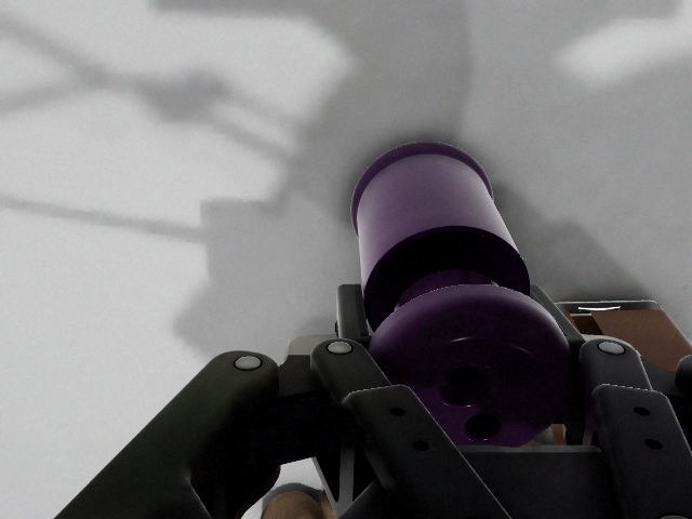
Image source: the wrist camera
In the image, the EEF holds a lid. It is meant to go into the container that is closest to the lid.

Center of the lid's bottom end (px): (450, 317)
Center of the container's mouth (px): (446, 299)
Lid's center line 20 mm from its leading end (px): (464, 371)
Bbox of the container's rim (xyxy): [369, 231, 524, 358]
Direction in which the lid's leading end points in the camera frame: [-0.02, -0.53, 0.84]
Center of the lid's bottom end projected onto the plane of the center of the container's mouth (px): (447, 307)
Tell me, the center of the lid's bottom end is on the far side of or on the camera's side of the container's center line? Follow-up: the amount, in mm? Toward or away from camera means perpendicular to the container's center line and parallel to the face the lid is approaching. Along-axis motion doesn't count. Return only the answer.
3 mm to the far side
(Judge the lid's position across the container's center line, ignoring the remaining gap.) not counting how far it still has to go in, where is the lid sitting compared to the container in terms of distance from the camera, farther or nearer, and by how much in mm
farther, 3 mm
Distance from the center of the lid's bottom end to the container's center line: 3 mm
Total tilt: 1°
